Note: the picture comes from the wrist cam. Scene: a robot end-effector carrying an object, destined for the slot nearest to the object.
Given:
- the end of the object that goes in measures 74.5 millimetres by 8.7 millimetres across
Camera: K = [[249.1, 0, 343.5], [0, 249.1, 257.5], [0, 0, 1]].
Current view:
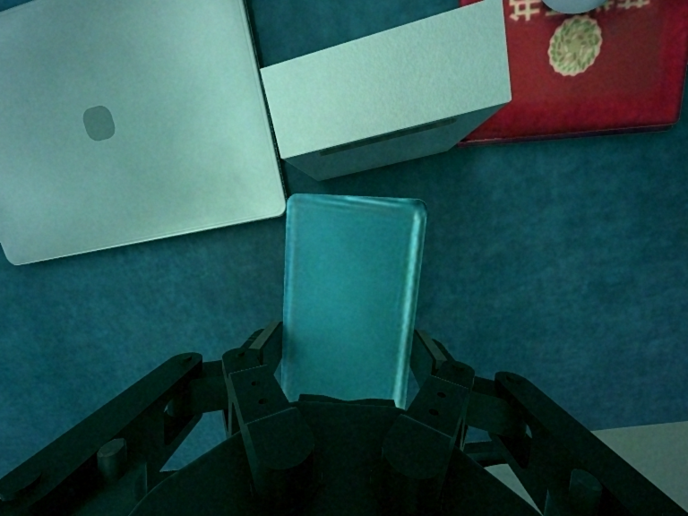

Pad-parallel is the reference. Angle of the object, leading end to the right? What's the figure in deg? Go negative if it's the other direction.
-1
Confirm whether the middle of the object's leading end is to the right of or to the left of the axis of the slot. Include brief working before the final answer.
Leading end at [355, 195], slot at [384, 138]
Gap along the axis ≈ 26.9 mm
Pushed straight in, it lands at [345, 141]
Its miss has a component of 39.3 px to the left
Scale that way ≈ 1.95 px/mm
Offset = 39.3 / 1.95 = 20.2 mm
=> Left
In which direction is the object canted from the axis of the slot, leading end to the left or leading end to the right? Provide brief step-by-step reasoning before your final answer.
Leading end at [355, 195]
50 mm back along its center line: [352, 287]
If it were straight, that would be at [373, 286]
The difference has a component of 20.8 px to the left
At about 1.8 px/mm, that's 20.8 / 1.8 = 11.6 mm
Its back end leans asin(11.6 / 50) = 13° that way, so its leading end points to the right
=> Right
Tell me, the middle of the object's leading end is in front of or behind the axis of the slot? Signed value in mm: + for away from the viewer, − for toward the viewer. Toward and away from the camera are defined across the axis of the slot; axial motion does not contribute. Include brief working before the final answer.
Leading end at [355, 195], slot at [384, 138]
Gap along the axis ≈ 26.9 mm
Pushed straight in, it lands at [345, 141]
Its miss has a component of 6.8 px toward the viewer
Scale that way ≈ 0.54 px/mm
Offset = 6.8 / 0.54 = 12.6 mm
=> -12.6
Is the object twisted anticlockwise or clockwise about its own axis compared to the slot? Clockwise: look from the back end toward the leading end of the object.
Clockwise
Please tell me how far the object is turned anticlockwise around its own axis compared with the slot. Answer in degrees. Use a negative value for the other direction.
-5
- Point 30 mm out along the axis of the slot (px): [394, 194]
